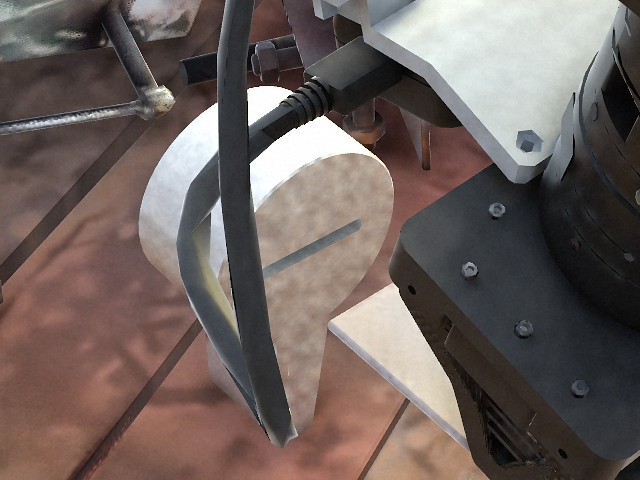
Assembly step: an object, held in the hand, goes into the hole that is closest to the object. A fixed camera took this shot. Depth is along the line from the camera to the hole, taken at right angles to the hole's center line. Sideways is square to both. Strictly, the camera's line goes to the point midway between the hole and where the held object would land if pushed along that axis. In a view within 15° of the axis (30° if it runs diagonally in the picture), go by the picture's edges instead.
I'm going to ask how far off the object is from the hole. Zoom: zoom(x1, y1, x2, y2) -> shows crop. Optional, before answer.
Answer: zoom(180, 140, 470, 430)
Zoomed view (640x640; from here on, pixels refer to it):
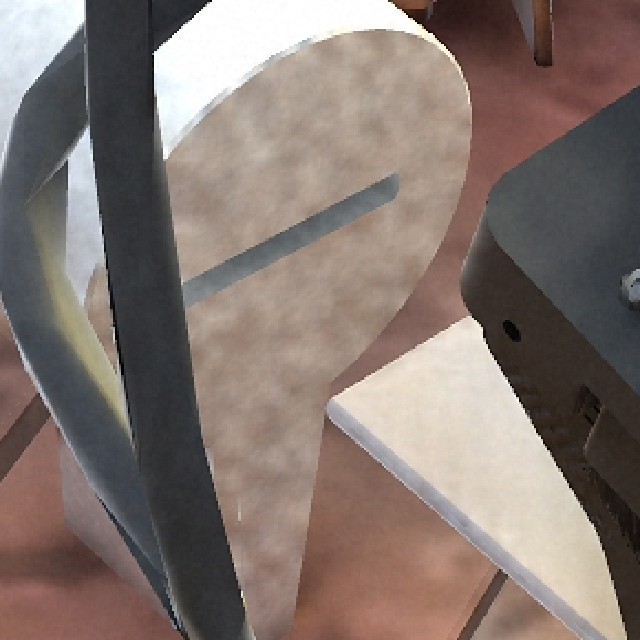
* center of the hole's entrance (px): (283, 244)
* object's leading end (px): (439, 339)
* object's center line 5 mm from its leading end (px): (466, 362)
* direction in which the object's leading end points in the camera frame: [-0.63, -0.53, 0.56]
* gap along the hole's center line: 23.2 mm
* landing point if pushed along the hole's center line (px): (318, 237)
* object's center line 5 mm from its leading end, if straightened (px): (466, 362)
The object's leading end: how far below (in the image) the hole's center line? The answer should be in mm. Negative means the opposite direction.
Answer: -3.4
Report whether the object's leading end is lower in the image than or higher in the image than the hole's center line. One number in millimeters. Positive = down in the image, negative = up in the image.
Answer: -3.4
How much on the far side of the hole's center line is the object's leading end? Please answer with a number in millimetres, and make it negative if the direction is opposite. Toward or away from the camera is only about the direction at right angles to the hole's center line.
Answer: 5.0
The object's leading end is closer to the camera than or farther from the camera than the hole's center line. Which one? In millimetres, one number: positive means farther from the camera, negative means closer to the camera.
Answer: 5.0
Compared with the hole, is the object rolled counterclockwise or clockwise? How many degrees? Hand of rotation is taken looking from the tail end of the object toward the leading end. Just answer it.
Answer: counterclockwise, 4°
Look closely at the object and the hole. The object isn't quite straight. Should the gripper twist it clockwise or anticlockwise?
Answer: clockwise
